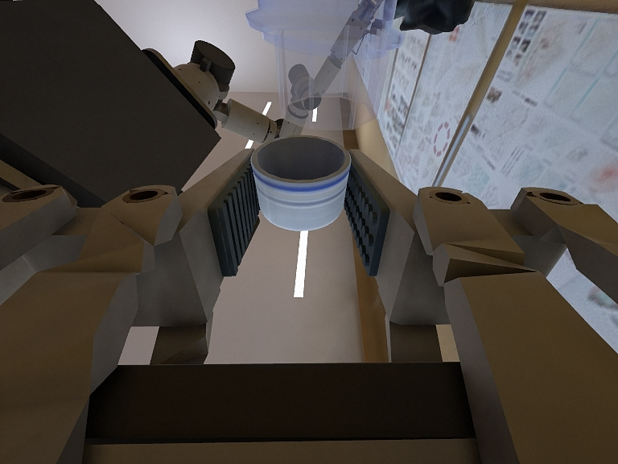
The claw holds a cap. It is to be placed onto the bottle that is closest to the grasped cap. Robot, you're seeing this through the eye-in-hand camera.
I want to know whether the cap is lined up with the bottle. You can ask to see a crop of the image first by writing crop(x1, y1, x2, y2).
crop(200, 20, 490, 310)
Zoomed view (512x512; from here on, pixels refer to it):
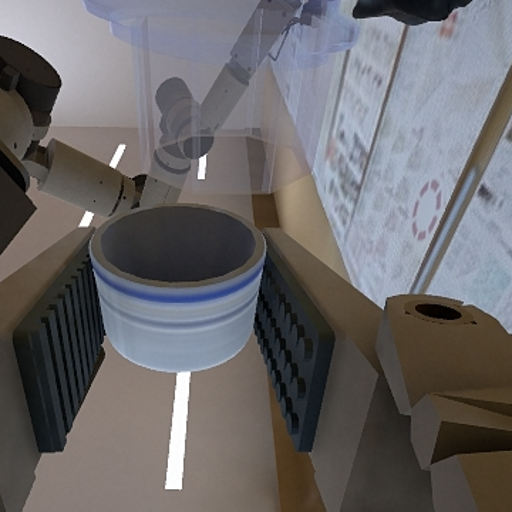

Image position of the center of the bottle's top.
[226, 160]

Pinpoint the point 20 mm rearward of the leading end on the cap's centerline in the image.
[179, 321]

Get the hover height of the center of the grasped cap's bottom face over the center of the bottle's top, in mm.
14.8 mm

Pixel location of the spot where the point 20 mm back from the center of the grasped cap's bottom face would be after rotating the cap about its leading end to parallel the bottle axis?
[180, 320]

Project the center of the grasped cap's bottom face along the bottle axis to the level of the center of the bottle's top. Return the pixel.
[176, 156]

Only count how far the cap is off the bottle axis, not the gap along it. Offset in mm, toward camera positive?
-1.4 mm

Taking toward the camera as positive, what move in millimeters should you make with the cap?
1.4 mm

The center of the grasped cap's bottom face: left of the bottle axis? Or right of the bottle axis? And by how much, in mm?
left, 8.2 mm

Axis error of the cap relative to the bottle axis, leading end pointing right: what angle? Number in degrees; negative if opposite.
1

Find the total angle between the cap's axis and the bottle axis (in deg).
1°

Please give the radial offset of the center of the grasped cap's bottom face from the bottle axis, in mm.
8.3 mm
